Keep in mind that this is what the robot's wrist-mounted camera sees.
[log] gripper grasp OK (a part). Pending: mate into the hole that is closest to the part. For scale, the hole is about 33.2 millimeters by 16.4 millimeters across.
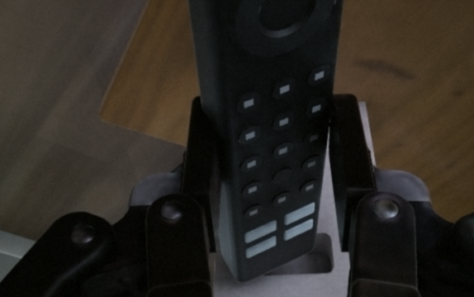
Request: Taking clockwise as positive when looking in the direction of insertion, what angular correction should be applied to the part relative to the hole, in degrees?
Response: 27°
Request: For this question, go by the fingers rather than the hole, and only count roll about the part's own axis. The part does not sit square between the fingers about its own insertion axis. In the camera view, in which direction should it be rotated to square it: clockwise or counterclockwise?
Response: Clockwise
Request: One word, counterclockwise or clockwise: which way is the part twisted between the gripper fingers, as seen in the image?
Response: counterclockwise
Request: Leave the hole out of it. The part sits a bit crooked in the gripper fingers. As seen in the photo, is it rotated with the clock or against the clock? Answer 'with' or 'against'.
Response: against
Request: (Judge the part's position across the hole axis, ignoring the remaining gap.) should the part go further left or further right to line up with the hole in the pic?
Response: further right
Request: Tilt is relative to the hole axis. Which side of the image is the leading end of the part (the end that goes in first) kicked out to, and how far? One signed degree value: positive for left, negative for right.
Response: 4°
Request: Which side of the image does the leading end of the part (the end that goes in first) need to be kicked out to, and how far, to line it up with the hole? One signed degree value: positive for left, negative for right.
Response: -4°
